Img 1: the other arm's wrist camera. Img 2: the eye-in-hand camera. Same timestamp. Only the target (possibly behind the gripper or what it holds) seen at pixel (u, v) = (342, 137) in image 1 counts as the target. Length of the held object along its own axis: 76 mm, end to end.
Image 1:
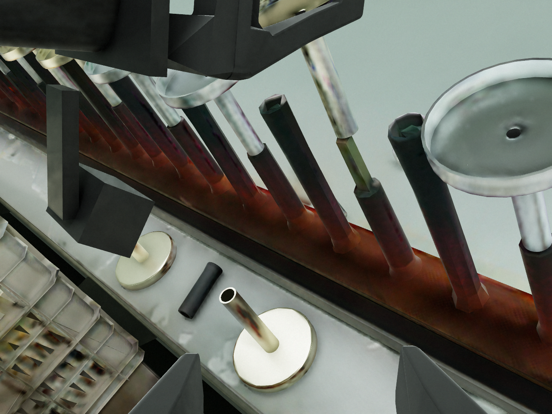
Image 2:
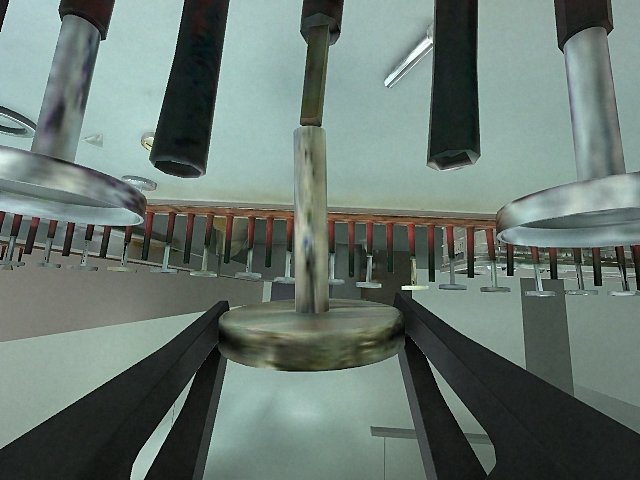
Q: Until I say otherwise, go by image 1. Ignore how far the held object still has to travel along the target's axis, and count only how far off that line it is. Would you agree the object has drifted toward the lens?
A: No

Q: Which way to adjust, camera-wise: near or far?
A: Near.

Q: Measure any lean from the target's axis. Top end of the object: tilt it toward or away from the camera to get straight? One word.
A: toward

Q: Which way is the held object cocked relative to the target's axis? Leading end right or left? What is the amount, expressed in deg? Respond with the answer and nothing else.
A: 3° left

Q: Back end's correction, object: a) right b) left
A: b
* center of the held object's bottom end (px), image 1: x=347, y=131
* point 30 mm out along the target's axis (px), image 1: x=321, y=93
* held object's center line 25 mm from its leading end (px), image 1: x=331, y=90
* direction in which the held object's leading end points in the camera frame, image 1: [0.39, 0.74, 0.55]
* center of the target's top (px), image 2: x=310, y=124
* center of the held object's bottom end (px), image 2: x=309, y=133
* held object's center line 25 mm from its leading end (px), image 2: x=310, y=198
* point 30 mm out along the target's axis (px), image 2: x=305, y=203
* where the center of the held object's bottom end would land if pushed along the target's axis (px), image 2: x=309, y=130
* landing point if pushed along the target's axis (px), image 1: x=347, y=132
